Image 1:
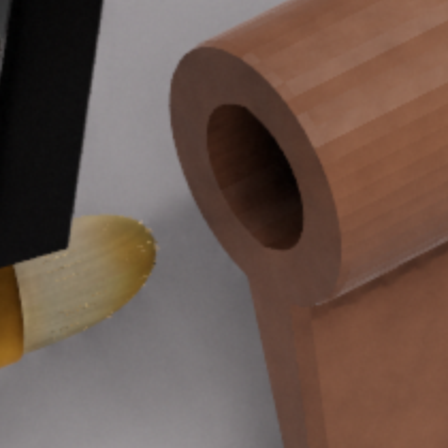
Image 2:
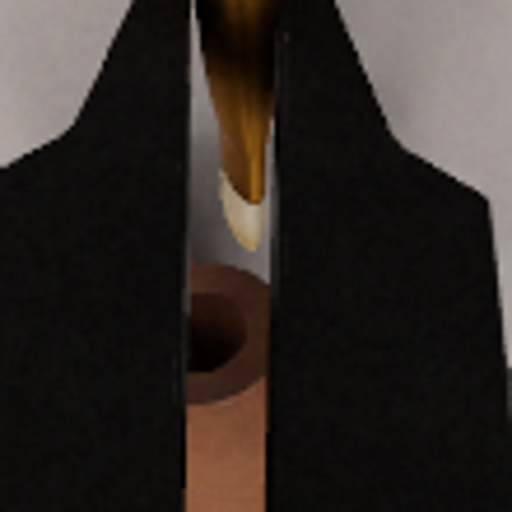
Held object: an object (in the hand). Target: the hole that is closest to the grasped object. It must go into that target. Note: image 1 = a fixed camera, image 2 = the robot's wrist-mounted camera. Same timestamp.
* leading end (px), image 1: [159, 243]
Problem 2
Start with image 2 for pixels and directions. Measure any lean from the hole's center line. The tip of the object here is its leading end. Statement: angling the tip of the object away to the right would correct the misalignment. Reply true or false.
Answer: true
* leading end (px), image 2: [244, 241]
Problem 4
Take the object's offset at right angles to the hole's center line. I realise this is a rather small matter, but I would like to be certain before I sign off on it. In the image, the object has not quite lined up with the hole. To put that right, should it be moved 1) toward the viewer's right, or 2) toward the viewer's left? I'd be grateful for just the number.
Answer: 2
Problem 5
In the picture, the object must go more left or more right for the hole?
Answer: More left
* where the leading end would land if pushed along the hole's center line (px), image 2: [248, 258]
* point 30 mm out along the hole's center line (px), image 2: [127, 95]
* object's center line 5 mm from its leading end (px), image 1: [78, 273]
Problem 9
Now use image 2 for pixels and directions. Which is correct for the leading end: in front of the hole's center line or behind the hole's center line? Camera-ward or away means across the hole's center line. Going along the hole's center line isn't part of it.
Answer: behind
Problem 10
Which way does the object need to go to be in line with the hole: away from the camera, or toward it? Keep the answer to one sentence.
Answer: It needs to go toward the camera.
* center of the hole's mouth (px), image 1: [254, 177]
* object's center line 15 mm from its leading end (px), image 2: [241, 125]
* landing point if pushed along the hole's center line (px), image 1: [195, 225]
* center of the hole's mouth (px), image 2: [197, 332]
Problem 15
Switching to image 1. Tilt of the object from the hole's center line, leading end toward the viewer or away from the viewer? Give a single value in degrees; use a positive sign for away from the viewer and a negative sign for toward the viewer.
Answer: -5
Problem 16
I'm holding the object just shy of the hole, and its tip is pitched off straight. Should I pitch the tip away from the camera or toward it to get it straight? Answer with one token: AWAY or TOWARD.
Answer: AWAY
